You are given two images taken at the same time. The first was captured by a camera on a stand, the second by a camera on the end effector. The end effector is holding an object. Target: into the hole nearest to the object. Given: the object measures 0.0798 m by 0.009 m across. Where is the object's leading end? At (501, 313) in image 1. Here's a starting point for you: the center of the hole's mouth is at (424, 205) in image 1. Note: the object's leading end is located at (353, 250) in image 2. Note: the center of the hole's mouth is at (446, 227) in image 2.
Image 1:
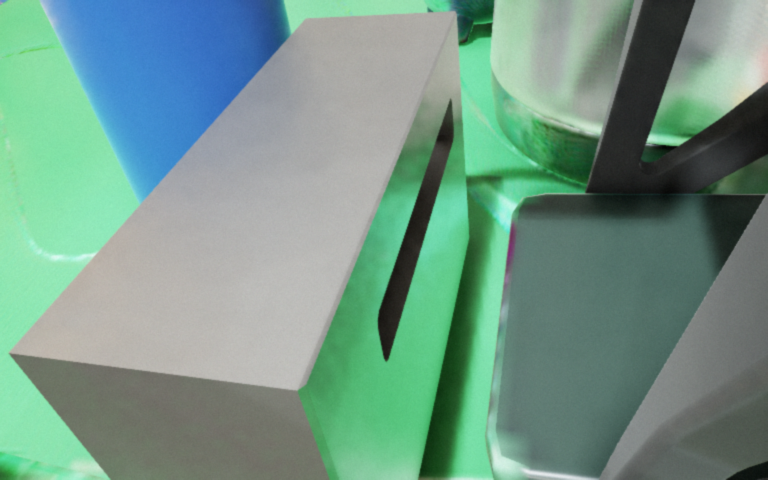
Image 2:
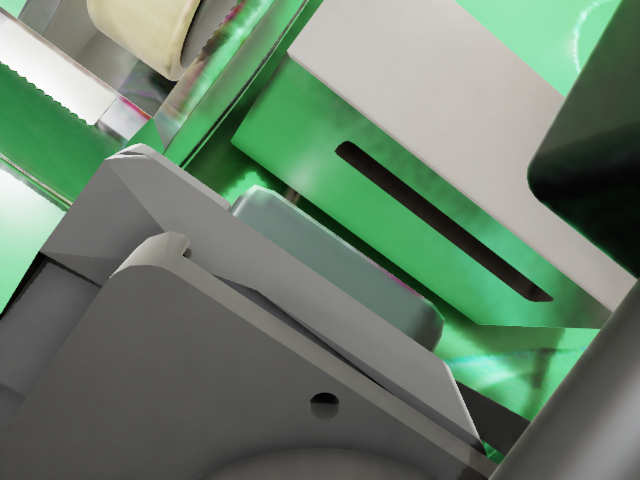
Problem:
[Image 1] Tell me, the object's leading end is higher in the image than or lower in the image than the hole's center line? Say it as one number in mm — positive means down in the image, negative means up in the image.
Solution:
23.3

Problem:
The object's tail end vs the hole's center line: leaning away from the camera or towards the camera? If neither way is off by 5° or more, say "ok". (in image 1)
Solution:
ok

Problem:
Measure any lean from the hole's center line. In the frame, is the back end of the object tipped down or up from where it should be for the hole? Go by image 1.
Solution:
up

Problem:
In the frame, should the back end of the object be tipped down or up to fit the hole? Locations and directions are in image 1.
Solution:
down

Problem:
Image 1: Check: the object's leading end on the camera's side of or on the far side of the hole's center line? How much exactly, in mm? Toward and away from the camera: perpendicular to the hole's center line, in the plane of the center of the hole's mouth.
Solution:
2.0 mm to the camera's side

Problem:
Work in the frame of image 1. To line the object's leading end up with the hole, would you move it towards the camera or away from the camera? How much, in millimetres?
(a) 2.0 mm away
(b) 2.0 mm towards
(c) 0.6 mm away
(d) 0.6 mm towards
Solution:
a
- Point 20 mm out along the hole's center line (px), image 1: (512, 209)
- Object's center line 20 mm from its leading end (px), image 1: (597, 319)
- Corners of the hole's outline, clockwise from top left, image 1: (451, 94), (454, 136), (385, 368), (375, 319)
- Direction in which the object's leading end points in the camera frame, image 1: [-0.96, -0.02, 0.28]
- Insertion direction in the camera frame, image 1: [-0.96, -0.05, 0.27]
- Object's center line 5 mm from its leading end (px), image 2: (345, 263)
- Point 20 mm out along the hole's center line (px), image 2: (415, 280)
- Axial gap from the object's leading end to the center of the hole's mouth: 18.9 mm
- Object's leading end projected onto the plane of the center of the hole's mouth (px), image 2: (381, 203)
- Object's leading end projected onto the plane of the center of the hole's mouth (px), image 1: (416, 306)

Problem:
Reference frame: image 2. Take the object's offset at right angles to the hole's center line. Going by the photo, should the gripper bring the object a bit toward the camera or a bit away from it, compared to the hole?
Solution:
A bit toward the camera, 9.5 mm.

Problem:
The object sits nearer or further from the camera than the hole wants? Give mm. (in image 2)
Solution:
Further, 9.5 mm.

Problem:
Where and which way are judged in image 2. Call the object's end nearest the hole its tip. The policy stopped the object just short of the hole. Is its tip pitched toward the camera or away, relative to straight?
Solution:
Its tip is pitched away from the camera.
